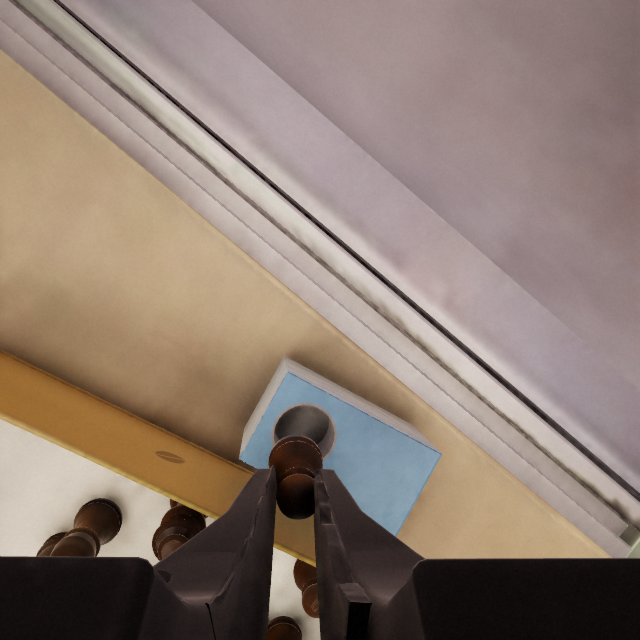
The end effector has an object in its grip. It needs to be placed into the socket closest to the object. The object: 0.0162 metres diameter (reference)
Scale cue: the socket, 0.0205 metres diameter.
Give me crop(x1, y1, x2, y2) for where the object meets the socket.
crop(200, 330, 360, 490)
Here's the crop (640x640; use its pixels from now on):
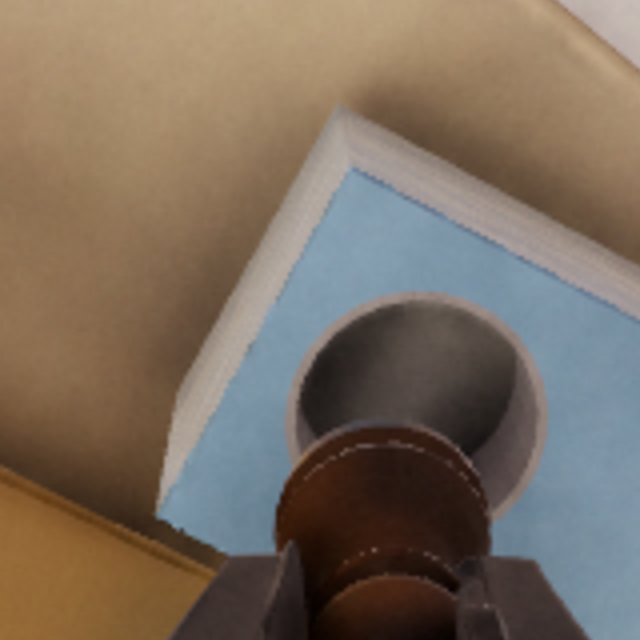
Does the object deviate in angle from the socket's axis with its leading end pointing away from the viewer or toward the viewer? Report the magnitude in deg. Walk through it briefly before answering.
Leading end at [381, 509]
20 mm back along its center line: [392, 639]
If it were straight, that would be at [395, 605]
The difference has a component of 32.9 px away from the viewer
At about 14.52 px/mm, that's 32.9 / 14.52 = 2.3 mm
Its back end leans asin(2.3 / 20) = 7° that way, so its leading end points toward the viewer
Final answer: Toward, 7 degrees
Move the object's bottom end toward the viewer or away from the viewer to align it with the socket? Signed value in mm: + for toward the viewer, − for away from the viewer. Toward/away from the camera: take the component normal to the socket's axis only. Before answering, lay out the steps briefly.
Leading end at [381, 509], socket at [417, 421]
Gap along the axis ≈ 17.5 mm
Pushed straight in, it lands at [371, 443]
Its miss has a component of 13.0 px away from the viewer
Scale that way ≈ 11.57 px/mm
Offset = 13.0 / 11.57 = 1.1 mm
Final answer: +1.1
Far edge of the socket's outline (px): [439, 538]
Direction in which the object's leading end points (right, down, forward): [-0.08, -0.18, 0.98]
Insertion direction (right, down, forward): [-0.09, -0.06, 0.99]
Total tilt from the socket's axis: 7 degrees
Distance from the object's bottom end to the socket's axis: 4.3 mm
